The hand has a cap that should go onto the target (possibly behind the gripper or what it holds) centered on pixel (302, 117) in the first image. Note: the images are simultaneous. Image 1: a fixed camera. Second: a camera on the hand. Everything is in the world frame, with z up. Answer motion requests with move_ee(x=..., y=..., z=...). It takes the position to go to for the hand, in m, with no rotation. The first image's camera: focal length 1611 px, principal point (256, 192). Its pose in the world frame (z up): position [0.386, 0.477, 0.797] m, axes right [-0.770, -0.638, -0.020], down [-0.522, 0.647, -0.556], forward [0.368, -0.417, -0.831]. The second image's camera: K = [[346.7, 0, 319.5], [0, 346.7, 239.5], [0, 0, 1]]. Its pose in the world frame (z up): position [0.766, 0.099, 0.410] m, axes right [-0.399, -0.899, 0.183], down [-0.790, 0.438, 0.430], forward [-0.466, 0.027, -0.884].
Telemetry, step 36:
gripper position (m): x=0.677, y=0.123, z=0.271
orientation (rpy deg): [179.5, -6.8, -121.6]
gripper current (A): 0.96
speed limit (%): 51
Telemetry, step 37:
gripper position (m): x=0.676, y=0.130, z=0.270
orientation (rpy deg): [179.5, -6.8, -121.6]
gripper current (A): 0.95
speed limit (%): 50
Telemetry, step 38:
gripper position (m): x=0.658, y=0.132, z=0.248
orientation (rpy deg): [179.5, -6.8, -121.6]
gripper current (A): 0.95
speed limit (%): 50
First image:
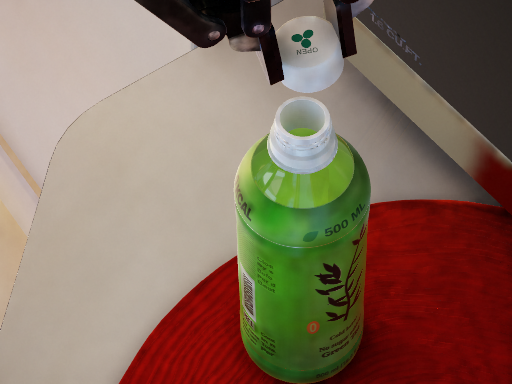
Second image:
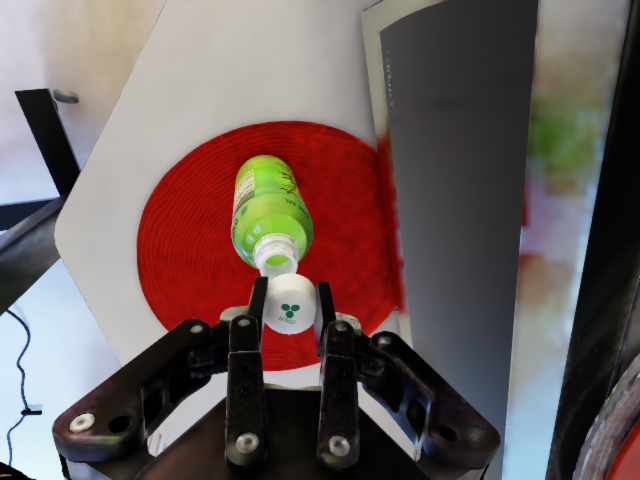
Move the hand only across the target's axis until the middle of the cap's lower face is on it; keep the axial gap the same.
move_ee(x=0.658, y=0.136, z=0.248)
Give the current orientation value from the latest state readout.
[179.5, -6.8, -121.6]
